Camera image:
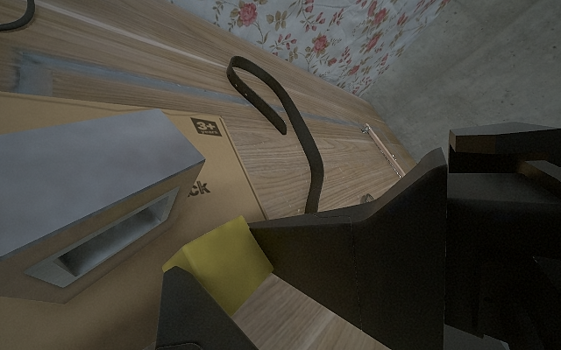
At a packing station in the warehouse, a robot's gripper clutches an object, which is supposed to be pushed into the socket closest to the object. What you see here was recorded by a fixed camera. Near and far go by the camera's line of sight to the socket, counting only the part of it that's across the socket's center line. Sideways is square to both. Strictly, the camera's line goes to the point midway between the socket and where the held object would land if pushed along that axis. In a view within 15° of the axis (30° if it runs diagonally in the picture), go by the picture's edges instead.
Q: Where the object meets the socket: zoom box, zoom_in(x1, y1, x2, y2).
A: zoom_in(30, 0, 380, 350)
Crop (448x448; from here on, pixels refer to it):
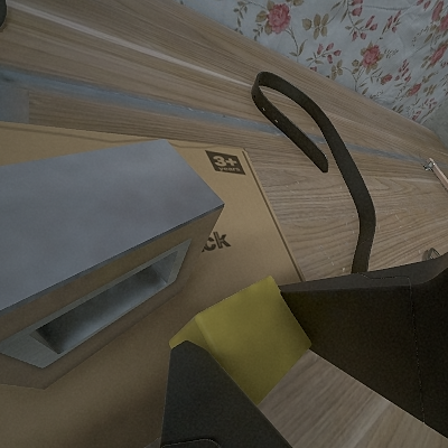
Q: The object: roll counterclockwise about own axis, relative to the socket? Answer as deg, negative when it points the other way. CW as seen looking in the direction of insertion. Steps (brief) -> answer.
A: Across its leading end, its midline runs from [178, 329] to [253, 288]
Matched to the socket, that would run from [177, 331] to [255, 286]
So it's rolled about 7° clockwise
=> -7
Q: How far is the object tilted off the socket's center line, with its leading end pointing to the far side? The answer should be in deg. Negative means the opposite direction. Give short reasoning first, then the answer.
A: Leading end at [221, 306]
20 mm back along its center line: [253, 365]
If it were straight, that would be at [265, 352]
The difference has a component of 0.8 px to the near side
At about 0.76 px/mm, that's 0.8 / 0.76 = 1.1 mm
Its back end leans asin(1.1 / 20) = 3° that way, so its leading end points to the far side
=> 3
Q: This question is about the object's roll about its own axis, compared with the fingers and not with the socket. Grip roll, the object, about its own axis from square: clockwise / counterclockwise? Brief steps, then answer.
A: Across its leading end, its midline runs from [178, 329] to [253, 288]
Square in the fingers, that would run from [177, 331] to [255, 286]
So it's rolled about 8° clockwise
=> clockwise
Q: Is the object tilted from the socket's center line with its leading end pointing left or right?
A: right
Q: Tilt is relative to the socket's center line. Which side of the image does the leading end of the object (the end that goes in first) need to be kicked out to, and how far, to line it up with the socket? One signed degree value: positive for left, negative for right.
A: 13°
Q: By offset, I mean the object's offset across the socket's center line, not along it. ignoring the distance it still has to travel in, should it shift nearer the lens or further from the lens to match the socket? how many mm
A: nearer the lens, 4.0 mm
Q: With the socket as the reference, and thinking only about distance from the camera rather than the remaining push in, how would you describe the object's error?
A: Further from the camera than the target
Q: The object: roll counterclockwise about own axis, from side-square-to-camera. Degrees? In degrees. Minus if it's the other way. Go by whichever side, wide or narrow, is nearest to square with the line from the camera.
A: -26
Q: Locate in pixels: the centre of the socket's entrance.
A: [120, 300]
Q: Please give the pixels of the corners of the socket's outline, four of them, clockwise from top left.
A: [27, 334], [178, 249], [166, 284], [58, 354]
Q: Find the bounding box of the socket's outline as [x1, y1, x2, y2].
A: [27, 249, 178, 354]
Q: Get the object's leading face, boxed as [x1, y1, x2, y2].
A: [166, 273, 271, 341]
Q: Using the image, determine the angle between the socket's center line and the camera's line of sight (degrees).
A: 76
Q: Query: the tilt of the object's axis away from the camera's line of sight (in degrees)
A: 85
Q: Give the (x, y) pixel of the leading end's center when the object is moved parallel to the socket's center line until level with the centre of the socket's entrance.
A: [181, 263]
